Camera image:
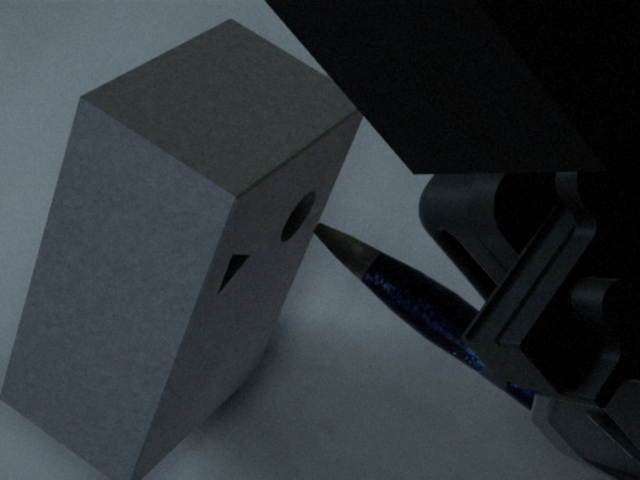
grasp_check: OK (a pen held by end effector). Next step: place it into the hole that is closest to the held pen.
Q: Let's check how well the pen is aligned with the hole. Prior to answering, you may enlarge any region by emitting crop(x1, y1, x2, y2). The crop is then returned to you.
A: crop(210, 110, 430, 330)
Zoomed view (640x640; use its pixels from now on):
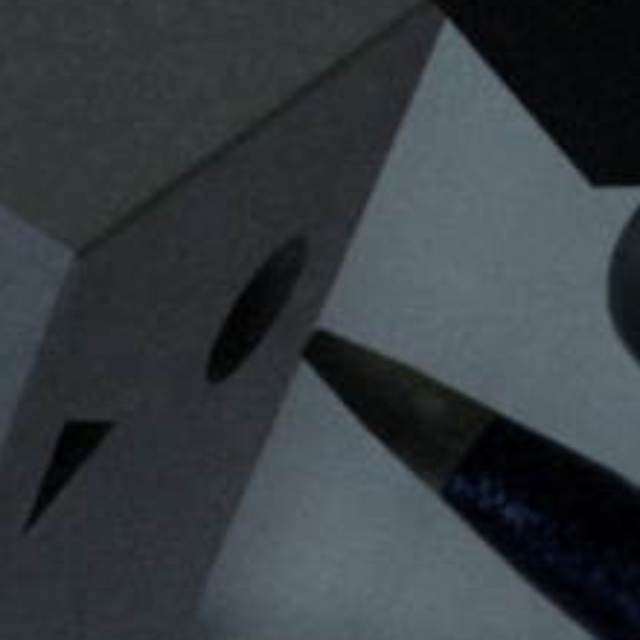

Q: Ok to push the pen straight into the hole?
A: No. Swing the pen's rear end 2.9° up in the image and 7.6° toward the camera, pivoting on its leading end. Then guide it straight in.
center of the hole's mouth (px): (257, 309)
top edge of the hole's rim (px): (305, 234)
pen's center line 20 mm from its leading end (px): (534, 501)
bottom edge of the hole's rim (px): (209, 384)
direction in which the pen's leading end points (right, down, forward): [-0.81, -0.58, 0.09]
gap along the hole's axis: 4.5 mm
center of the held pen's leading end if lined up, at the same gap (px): (308, 341)
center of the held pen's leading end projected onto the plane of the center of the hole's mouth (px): (259, 308)
